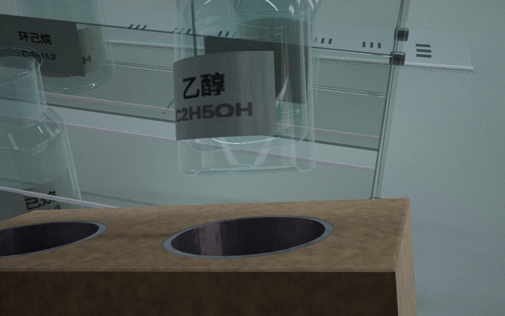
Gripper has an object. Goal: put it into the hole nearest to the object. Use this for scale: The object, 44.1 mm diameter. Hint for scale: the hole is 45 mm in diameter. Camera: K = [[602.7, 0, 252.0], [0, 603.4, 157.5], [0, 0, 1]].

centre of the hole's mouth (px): [248, 234]
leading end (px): [247, 173]
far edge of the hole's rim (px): [247, 218]
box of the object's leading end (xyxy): [179, 170, 315, 176]
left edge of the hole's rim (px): [171, 241]
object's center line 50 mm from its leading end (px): [241, 17]
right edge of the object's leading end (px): [316, 170]
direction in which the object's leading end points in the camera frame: [0.04, 1.00, -0.01]
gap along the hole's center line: 15 mm
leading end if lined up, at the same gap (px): [244, 182]
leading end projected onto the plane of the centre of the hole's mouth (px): [252, 220]
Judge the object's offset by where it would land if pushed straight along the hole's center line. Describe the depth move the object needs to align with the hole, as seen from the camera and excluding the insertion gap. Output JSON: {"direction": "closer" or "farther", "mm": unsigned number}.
{"direction": "closer", "mm": 18}
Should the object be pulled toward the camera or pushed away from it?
pulled
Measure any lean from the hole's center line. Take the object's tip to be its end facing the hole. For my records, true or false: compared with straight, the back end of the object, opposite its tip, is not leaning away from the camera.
False
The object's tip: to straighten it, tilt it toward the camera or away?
Away, by 6°.
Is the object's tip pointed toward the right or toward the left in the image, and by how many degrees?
Toward the left, 3°
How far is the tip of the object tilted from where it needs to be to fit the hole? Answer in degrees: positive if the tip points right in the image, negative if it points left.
-3°
